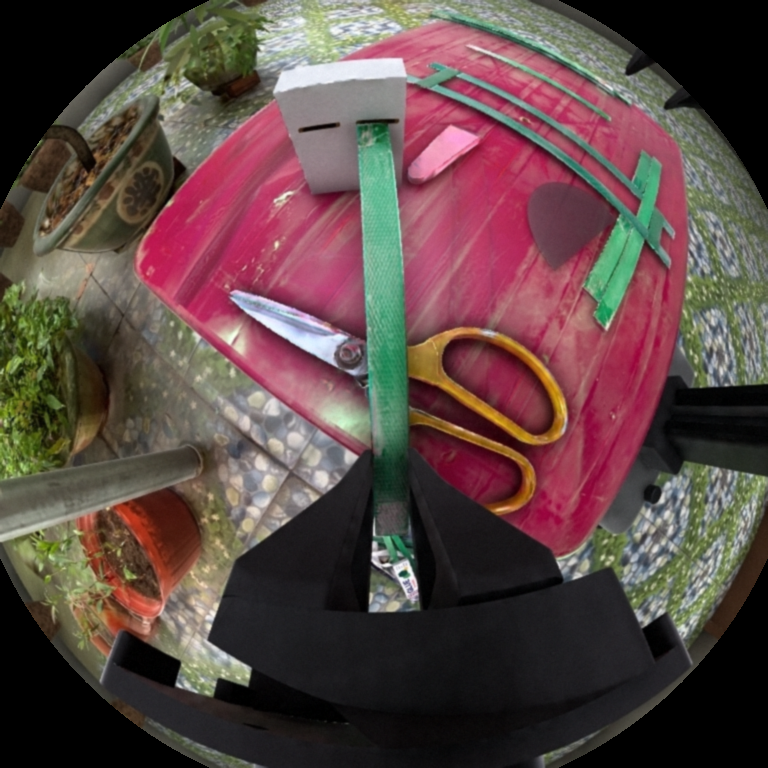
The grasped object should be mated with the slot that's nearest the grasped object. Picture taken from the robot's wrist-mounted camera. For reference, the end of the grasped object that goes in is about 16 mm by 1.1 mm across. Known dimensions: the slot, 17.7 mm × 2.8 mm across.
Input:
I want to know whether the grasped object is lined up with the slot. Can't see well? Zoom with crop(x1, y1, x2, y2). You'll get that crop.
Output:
crop(320, 90, 420, 190)
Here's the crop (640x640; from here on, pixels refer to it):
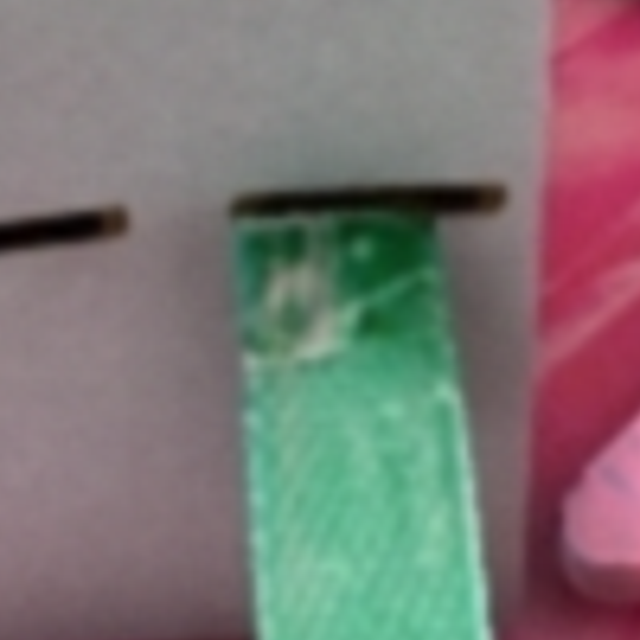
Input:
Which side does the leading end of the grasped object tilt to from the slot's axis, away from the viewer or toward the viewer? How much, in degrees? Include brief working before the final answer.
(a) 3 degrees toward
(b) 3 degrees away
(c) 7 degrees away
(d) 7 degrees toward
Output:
If it were straight, the grasped object would be seen about 36° from end-on
It's seen about 43° from end-on
Its rear end leans 43 - 36 = 7° away from the viewer, so its leading end points toward the viewer
Answer: d
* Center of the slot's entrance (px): (367, 202)
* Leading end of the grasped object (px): (335, 217)
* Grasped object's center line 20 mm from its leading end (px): (343, 386)
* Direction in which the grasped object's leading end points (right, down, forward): [-0.05, -1.00, -0.08]
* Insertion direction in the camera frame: [-0.04, -1.00, 0.04]
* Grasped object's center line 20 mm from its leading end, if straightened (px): (341, 364)
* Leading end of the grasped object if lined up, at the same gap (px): (368, 212)
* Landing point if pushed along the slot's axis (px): (334, 208)
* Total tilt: 7 degrees
